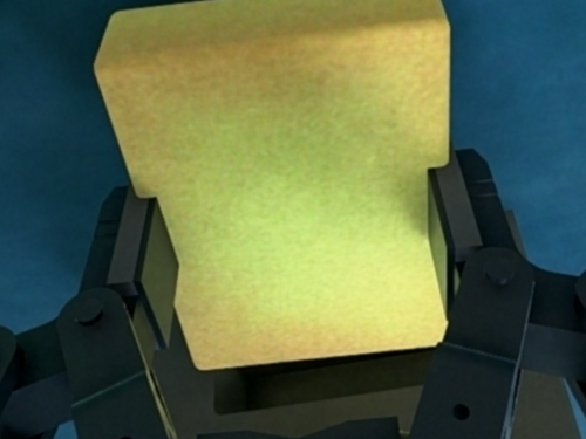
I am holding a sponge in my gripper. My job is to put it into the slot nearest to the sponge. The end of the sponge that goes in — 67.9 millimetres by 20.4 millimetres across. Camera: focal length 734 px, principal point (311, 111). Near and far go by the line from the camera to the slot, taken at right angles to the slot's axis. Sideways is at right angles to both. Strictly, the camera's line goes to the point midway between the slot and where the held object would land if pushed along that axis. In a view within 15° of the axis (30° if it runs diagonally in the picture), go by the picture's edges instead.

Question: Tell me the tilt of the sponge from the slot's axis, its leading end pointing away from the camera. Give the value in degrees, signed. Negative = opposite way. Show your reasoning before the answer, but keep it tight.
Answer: If it were straight, the sponge would be seen about 30° from end-on
It's seen about 36° from end-on
Its tail end leans 36 - 30 = 6° away from the camera, so its leading end points towards the camera
=> -6

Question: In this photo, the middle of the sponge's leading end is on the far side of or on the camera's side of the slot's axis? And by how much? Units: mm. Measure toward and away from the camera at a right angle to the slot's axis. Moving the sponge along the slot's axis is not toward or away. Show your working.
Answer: Leading end at (319, 328), slot at (333, 356)
Gap along the axis ≈ 17.4 mm
Pushed straight in, it lands at (332, 355)
Its miss has a component of 0.6 px away from the camera
Scale that way ≈ 3.19 px/mm
Offset = 0.6 / 3.19 = 0.2 mm
=> Far side, 0.2 mm

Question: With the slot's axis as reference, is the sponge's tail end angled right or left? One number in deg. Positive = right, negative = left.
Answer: 9
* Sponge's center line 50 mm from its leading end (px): (294, 199)
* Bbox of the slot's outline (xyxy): [213, 298, 465, 416]
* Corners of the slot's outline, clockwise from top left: (216, 336), (448, 298), (465, 378), (213, 416)
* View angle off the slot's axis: 27 degrees
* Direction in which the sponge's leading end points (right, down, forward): [0.12, 0.78, 0.61]
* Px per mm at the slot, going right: 3.5
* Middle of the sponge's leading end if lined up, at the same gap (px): (320, 328)
